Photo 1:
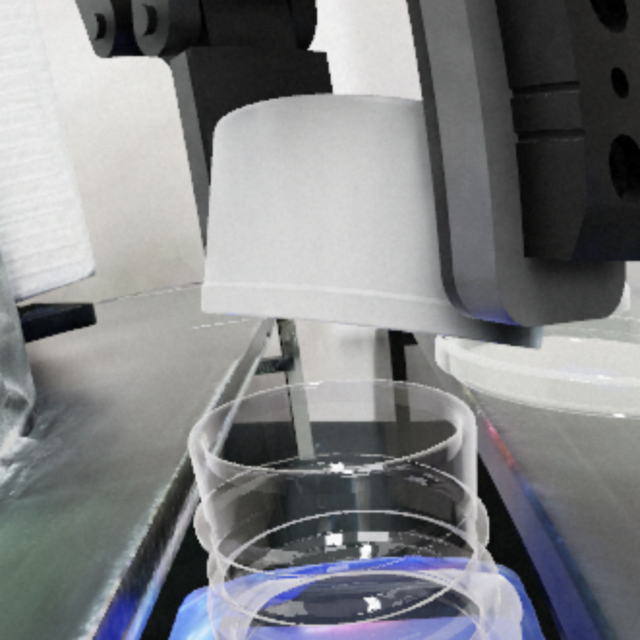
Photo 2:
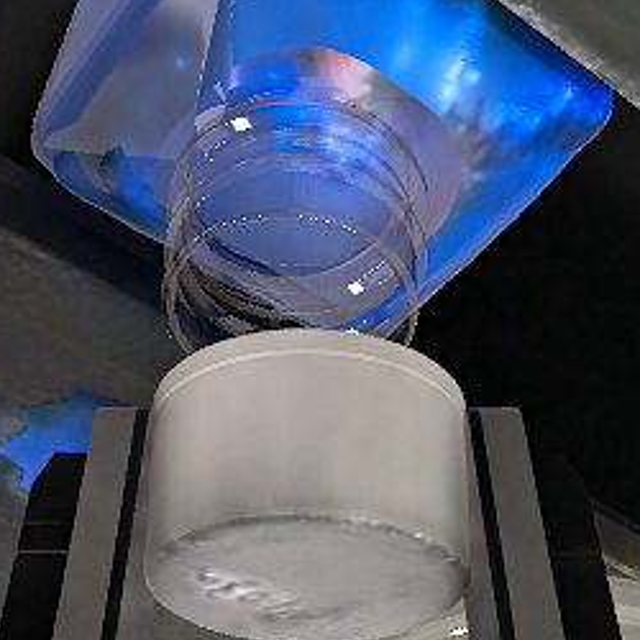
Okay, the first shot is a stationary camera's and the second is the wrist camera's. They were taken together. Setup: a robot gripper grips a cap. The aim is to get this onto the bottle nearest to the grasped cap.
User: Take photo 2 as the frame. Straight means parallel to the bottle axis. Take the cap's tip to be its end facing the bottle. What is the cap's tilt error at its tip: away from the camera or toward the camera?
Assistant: The tip is off by 14° toward the camera.
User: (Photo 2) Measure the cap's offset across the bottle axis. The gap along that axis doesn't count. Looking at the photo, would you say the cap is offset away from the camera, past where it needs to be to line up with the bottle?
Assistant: Yes
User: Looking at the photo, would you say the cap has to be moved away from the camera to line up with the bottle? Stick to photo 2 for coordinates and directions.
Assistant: No
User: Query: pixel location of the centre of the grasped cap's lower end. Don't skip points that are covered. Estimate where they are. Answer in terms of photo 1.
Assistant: x=371, y=323
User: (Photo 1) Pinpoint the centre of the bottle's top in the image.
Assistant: x=330, y=414
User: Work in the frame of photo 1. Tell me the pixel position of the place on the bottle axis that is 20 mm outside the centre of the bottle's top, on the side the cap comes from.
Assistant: x=305, y=242
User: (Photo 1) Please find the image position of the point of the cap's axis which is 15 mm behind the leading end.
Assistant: x=379, y=203
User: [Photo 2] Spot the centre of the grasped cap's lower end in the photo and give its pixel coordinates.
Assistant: x=308, y=415
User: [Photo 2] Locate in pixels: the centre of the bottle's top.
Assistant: x=288, y=314
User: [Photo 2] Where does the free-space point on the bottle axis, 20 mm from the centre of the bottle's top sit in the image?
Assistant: x=283, y=425
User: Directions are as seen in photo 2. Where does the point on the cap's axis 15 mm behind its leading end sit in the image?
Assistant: x=307, y=521
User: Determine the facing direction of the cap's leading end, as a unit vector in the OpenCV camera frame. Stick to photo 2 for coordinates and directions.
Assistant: [0.02, -0.78, 0.63]
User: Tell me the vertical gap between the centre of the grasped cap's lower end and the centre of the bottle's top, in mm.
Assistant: 8.8 mm
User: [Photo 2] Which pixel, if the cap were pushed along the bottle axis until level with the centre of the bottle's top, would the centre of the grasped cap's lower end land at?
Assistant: x=309, y=369
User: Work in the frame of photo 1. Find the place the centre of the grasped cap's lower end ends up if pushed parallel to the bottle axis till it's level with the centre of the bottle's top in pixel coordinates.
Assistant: x=379, y=391
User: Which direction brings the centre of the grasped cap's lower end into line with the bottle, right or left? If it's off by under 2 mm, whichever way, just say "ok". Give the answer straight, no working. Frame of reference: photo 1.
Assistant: Left
